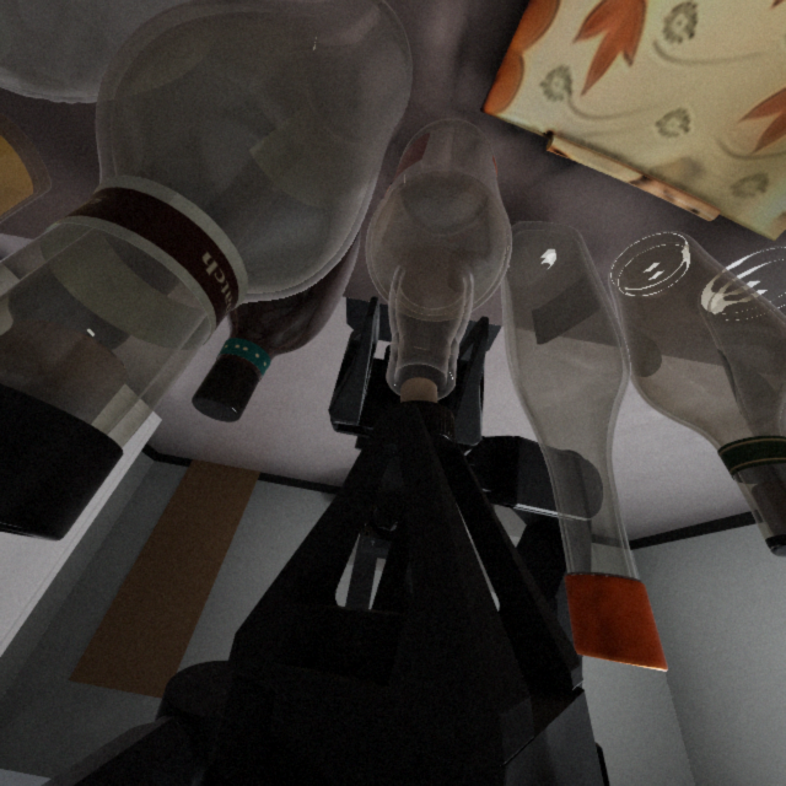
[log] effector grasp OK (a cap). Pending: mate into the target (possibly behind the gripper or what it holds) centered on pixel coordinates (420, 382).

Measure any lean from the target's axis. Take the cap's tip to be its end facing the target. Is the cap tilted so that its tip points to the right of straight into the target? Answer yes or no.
no
